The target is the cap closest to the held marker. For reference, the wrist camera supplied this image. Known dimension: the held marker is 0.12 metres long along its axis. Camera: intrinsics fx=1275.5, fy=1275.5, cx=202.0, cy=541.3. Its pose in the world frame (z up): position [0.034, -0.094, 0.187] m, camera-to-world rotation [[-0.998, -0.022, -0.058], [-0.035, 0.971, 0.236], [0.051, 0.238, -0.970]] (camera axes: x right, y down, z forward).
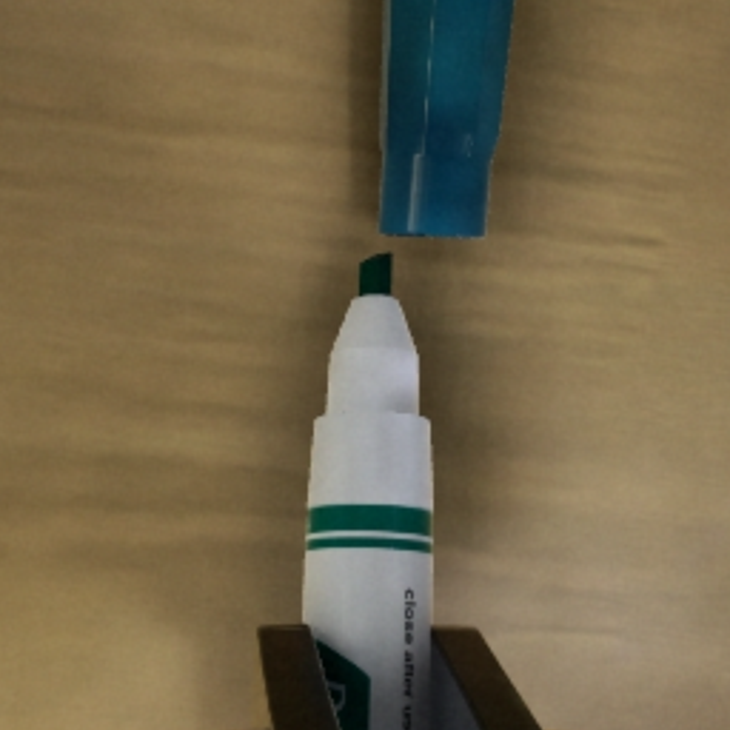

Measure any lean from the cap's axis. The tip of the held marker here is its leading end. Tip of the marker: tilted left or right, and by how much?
Left by 2°
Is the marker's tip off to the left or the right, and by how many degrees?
The left, 2°
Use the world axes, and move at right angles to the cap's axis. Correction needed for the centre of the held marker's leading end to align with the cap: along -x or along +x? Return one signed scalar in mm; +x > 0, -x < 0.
-6
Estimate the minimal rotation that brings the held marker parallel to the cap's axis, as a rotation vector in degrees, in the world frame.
[-18, 0, 1]
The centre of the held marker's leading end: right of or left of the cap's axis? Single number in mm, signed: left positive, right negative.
7
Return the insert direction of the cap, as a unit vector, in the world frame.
[0.00, -1.00, -0.01]
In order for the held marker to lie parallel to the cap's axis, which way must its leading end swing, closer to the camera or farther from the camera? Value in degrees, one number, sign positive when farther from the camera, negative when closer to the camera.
-18
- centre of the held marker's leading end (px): (379, 250)
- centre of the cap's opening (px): (431, 236)
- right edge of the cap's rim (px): (479, 237)
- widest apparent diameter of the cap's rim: 96 px
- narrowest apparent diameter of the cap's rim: 2 px
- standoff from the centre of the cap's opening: 2 mm
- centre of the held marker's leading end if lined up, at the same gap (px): (430, 251)
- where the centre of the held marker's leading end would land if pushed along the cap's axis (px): (380, 234)
